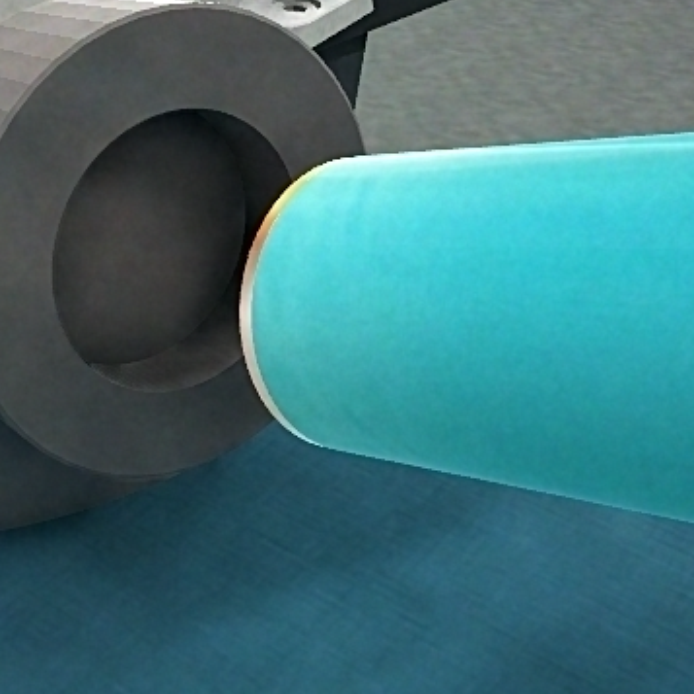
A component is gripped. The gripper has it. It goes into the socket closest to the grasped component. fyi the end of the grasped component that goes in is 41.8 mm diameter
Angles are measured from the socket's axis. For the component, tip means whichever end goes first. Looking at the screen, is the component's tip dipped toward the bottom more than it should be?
Yes
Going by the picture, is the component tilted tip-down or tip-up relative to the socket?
tip-down
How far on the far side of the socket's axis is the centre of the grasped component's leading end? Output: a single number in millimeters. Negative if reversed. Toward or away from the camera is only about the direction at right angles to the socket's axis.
10.9
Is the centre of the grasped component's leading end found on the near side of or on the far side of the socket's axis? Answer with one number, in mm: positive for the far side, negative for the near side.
10.9
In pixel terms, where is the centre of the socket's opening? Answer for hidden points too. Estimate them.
[180, 255]
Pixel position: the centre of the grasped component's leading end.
[350, 304]
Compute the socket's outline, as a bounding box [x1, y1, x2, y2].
[52, 109, 299, 392]
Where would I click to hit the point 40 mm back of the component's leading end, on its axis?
[594, 320]
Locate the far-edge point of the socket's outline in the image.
[284, 297]
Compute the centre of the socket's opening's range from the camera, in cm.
20.8 cm
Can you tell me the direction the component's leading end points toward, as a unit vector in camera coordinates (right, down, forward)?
[-0.49, -0.13, 0.86]
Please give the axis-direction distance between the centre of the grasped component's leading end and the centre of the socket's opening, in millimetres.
28.5 mm
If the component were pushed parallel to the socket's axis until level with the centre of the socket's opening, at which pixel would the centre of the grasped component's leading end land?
[238, 260]
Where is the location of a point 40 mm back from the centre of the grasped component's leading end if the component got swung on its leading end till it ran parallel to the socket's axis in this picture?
[568, 390]
